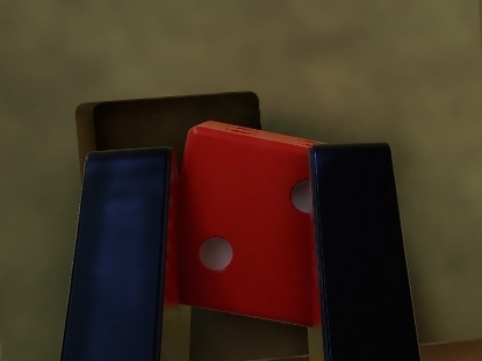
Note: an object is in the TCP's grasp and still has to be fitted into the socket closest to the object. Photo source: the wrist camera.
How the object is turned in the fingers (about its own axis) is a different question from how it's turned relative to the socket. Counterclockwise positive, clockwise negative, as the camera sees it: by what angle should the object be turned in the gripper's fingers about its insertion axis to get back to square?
12°
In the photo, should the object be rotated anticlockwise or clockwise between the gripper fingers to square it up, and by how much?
It should be rotated 12° anticlockwise between the fingers.
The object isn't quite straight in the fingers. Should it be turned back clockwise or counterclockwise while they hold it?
It should be turned back counterclockwise, 12 degrees.
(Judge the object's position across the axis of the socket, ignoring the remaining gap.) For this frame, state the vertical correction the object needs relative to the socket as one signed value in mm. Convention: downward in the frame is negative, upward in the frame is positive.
+2 mm
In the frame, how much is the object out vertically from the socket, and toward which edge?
2 mm, toward the bottom edge
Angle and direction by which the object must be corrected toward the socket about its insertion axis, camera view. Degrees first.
16° counterclockwise
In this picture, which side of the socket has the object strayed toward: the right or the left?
It has strayed toward the right.
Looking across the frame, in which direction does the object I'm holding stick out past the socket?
To the right.
